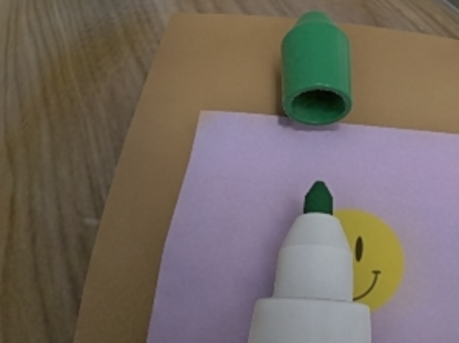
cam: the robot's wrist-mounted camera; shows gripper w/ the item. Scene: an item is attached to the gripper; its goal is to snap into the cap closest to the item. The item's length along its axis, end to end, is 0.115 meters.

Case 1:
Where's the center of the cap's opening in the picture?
x=317, y=107
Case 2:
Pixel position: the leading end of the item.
x=319, y=182
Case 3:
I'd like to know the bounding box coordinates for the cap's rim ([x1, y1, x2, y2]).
[290, 90, 345, 122]
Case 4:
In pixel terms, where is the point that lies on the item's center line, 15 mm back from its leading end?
x=314, y=267
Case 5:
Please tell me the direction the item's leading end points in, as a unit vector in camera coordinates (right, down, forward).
[0.07, -0.83, 0.56]
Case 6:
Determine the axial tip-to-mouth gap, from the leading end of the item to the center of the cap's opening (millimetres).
22
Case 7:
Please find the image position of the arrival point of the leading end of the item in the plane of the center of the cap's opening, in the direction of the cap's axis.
x=316, y=81
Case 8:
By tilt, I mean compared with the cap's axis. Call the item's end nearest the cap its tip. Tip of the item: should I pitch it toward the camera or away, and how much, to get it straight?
Toward, 3°
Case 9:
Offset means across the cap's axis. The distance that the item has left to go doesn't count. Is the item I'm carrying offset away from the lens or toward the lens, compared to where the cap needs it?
It's offset toward the lens.
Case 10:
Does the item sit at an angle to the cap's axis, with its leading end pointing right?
yes
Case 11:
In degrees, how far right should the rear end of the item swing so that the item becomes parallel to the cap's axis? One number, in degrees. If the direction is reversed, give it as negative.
4
